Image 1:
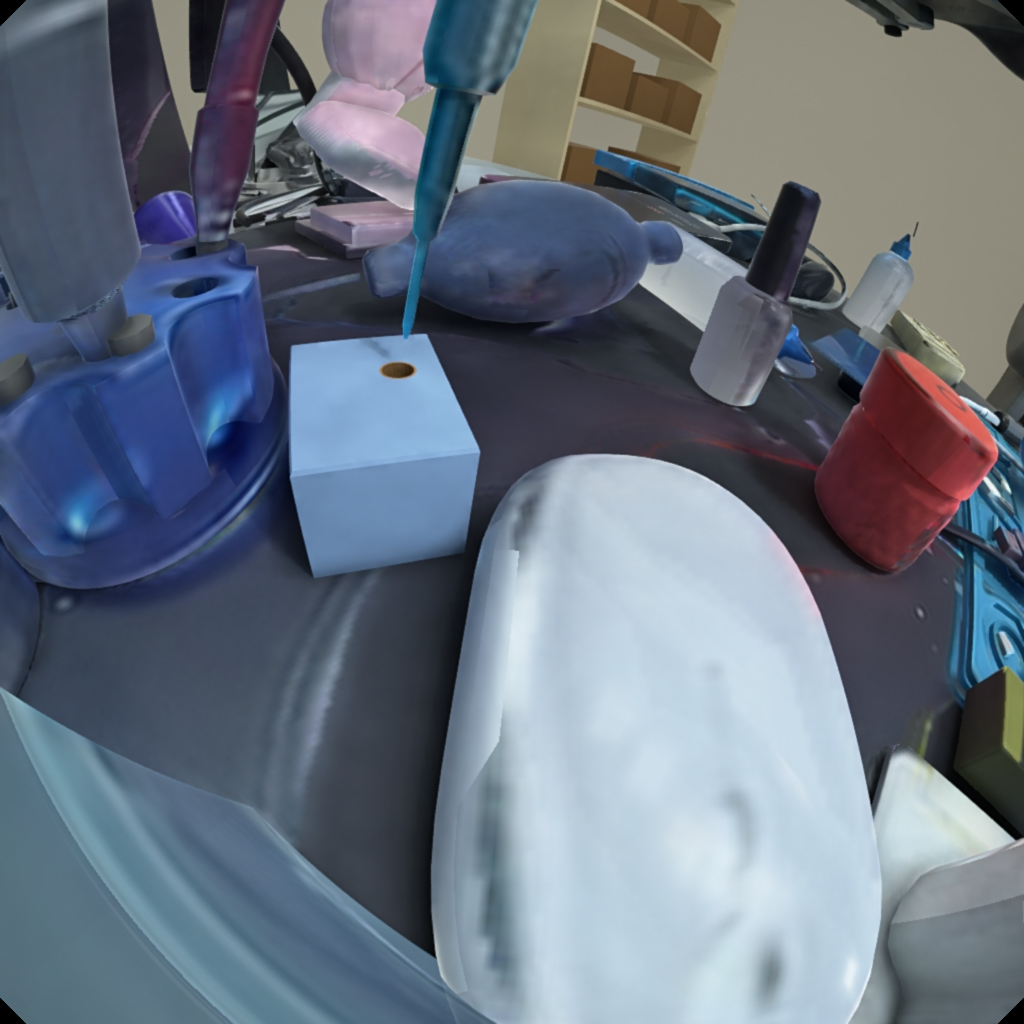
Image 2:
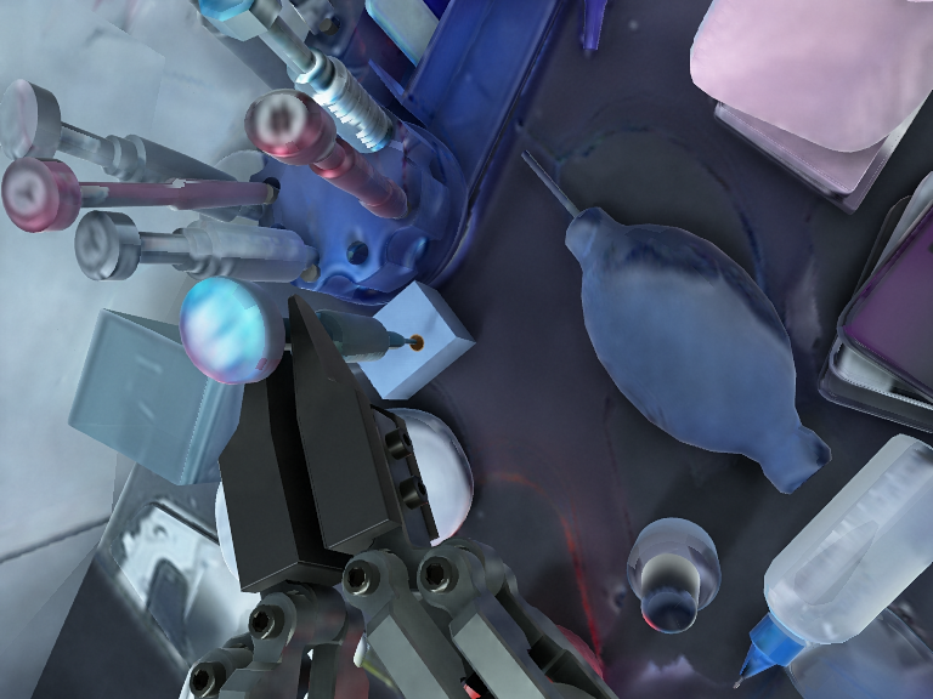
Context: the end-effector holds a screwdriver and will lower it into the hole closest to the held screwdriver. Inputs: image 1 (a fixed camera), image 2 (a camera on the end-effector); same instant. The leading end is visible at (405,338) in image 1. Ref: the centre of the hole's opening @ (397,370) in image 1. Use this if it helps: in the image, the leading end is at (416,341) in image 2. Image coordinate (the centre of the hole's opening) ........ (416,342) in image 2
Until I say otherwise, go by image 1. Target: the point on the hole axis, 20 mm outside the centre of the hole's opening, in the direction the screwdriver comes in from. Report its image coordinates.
(403,262)
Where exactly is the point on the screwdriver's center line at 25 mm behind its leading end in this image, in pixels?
(432,196)
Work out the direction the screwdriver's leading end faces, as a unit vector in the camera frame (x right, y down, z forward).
[-0.26, 0.70, 0.67]
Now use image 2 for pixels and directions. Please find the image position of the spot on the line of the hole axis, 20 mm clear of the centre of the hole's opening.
(394,337)
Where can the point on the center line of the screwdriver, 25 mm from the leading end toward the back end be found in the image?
(393,340)
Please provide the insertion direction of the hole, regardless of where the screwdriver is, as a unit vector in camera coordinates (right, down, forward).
[0.30, 0.08, 0.95]
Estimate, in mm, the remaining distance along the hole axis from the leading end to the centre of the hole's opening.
5.4 mm
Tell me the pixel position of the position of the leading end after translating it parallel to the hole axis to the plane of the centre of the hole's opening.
(422,343)
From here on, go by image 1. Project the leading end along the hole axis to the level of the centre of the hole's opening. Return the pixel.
(404,364)
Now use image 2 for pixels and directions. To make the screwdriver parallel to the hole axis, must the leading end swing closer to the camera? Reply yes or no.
Yes
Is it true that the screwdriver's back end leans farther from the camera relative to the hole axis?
No
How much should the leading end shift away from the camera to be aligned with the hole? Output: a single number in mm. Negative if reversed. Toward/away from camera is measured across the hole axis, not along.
2.1
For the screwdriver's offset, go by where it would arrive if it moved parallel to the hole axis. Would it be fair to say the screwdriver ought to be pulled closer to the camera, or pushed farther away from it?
pushed
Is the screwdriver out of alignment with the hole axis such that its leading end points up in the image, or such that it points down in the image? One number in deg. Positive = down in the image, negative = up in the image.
-3
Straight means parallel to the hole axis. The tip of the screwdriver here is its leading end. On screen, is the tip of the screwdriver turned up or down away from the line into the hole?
up
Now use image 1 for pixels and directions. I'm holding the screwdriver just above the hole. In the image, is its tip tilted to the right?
No
